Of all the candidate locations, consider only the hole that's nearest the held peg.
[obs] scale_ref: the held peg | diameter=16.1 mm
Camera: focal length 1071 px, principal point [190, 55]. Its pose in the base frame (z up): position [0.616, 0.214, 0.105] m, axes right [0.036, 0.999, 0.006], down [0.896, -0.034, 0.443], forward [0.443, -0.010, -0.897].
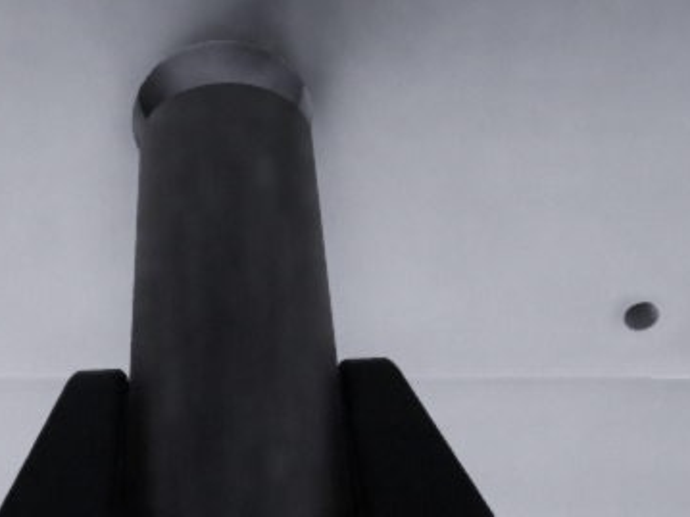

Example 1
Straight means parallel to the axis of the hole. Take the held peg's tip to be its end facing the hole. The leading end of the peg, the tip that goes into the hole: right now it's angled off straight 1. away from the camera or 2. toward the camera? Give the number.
2

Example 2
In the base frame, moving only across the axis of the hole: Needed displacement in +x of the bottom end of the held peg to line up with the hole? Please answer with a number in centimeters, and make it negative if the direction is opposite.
0.0

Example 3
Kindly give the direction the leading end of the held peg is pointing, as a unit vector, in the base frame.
[-0.29, 0.02, -0.96]

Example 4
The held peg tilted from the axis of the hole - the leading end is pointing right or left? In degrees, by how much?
Right, 1.5°

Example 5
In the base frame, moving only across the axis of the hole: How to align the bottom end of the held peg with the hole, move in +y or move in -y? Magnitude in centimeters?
0.0 cm

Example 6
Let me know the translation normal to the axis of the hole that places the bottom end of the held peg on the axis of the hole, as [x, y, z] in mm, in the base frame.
[-0.1, -0.2, 0.0]

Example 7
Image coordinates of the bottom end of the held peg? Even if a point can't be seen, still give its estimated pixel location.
[225, 139]

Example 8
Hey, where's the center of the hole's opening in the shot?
[222, 121]

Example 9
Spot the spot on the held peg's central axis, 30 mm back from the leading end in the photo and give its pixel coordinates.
[236, 441]

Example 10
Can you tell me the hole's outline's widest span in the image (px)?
177 px

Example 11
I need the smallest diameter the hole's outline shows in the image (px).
154 px

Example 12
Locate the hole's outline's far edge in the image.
[227, 196]

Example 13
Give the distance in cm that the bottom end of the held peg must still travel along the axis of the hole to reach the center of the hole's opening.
0.3 cm

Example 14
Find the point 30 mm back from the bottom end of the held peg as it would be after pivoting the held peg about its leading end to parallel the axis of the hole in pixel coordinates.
[241, 363]

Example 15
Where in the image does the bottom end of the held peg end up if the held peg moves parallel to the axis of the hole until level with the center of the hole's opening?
[224, 122]
